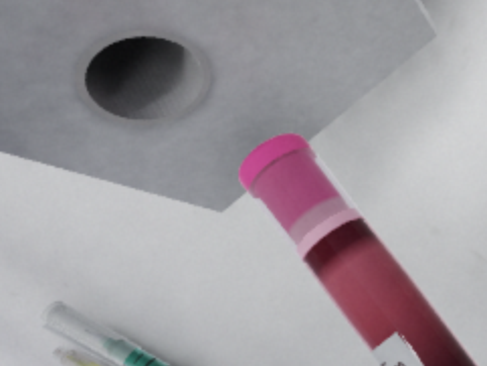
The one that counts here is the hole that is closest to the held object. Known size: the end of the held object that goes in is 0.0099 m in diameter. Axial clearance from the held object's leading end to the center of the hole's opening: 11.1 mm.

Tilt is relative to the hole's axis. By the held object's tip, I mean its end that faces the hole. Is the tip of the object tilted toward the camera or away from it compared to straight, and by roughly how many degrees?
Toward the camera, 8°
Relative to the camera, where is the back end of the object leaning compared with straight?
Away from the camera
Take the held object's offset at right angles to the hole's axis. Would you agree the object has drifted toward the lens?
No
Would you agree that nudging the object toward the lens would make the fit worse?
No
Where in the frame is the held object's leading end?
(270, 156)
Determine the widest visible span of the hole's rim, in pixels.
118 px
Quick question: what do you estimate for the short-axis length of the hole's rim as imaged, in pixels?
83 px
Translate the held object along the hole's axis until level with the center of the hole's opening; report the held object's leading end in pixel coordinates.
(228, 84)
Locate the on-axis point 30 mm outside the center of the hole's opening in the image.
(273, 304)
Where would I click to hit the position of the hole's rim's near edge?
(119, 40)
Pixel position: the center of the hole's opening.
(148, 81)
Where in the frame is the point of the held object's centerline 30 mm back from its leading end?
(416, 347)
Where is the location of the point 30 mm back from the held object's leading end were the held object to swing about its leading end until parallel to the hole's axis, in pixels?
(388, 362)
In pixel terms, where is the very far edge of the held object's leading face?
(275, 172)
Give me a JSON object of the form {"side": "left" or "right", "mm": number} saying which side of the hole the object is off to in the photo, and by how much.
{"side": "right", "mm": 8.0}
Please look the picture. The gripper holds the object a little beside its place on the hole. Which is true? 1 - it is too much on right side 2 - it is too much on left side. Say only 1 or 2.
1
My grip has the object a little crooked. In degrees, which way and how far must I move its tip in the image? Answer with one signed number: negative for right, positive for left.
-8°
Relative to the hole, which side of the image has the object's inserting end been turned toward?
Left
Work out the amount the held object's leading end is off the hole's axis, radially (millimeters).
9.2 mm
